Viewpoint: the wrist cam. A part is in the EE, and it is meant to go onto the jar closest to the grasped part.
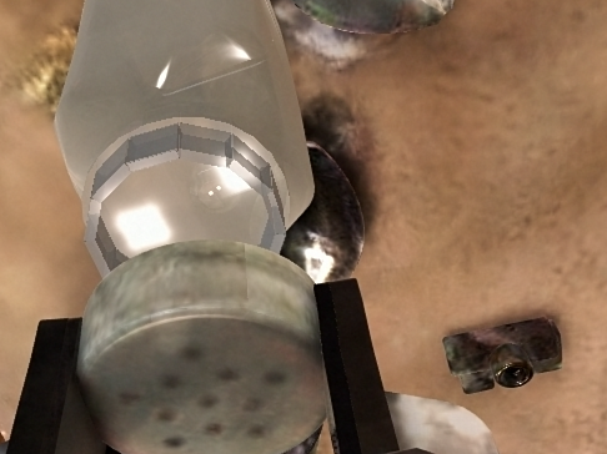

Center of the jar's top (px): (184, 237)
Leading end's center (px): (205, 325)
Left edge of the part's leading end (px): (82, 324)
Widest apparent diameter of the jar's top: 200 px
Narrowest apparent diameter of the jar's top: 162 px
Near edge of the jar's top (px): (185, 149)
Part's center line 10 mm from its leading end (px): (206, 372)
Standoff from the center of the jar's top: 14.8 mm
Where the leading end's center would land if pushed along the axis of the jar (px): (205, 270)
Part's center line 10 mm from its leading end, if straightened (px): (205, 367)
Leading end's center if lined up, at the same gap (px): (182, 290)
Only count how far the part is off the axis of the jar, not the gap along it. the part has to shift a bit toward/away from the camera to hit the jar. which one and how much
toward, 7.4 mm
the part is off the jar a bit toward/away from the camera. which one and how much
away, 7.4 mm
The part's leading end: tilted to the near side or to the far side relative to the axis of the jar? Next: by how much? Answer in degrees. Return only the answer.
6.8° to the near side
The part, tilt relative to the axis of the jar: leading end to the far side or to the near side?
Near side
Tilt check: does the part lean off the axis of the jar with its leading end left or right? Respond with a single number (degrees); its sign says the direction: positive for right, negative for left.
-0.7
